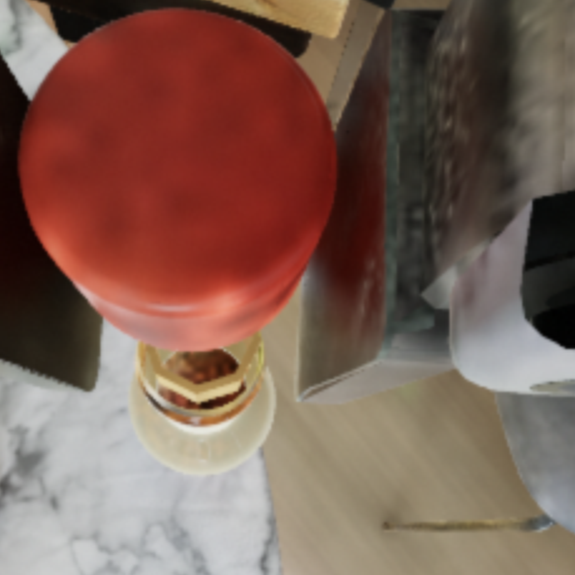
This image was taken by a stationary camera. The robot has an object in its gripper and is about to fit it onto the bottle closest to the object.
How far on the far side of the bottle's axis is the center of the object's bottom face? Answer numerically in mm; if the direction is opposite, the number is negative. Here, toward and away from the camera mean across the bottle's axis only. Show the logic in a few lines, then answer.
Bottom at [189, 231], bottle at [201, 334]
Gap along the axis ≈ 32.9 mm
Pushed straight on, it lands at [196, 325]
Its miss has a component of 9.4 px further from the camera
Scale that way ≈ 5.95 px/mm
Offset = 9.4 / 5.95 = 1.6 mm
Answer: 1.6

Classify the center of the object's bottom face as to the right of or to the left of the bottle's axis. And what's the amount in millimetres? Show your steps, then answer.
Bottom at [189, 231], bottle at [201, 334]
Gap along the axis ≈ 32.9 mm
Pushed straight on, it lands at [196, 325]
Its miss has a component of 4.8 px to the left
Scale that way ≈ 6.13 px/mm
Offset = 4.8 / 6.13 = 0.8 mm
Answer: 0.8 mm left

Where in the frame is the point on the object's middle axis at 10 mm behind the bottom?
[183, 176]

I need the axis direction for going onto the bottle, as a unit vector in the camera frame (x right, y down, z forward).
[-0.03, 0.14, 0.99]

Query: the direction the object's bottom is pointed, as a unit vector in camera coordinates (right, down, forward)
[-0.02, 0.12, 0.99]

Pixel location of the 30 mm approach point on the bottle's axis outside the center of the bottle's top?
[198, 258]

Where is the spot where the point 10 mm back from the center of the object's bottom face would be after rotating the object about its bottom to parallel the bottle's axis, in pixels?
[184, 173]
